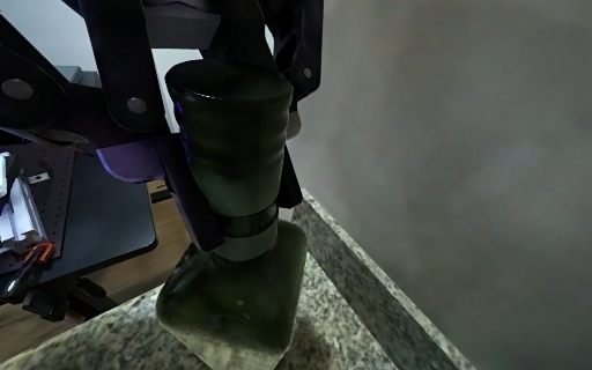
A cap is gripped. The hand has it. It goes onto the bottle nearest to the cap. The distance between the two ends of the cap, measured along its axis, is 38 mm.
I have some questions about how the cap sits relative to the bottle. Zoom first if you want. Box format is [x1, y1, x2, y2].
[90, 40, 340, 290]
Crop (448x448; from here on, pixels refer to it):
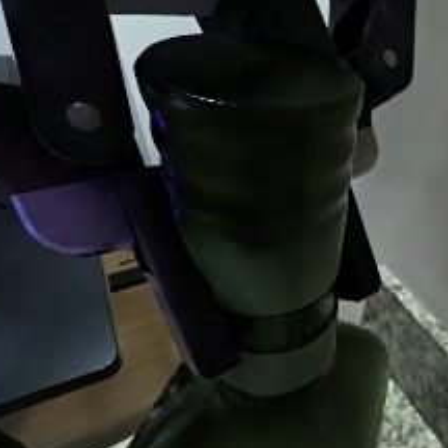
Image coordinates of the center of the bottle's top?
[271, 264]
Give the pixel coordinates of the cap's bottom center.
[267, 257]
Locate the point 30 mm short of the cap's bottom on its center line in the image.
[260, 118]
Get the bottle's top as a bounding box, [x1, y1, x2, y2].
[201, 224, 336, 316]
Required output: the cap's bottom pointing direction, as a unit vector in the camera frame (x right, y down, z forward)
[-0.16, 0.71, 0.68]
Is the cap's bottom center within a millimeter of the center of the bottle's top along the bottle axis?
Yes
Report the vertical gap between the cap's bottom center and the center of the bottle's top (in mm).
1 mm
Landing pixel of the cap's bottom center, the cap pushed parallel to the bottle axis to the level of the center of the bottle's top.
[267, 260]
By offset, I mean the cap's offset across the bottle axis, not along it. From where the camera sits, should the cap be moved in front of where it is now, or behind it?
in front
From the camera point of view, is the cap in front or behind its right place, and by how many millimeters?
Behind, 2 mm
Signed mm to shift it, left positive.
-1 mm
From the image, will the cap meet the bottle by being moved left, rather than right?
No
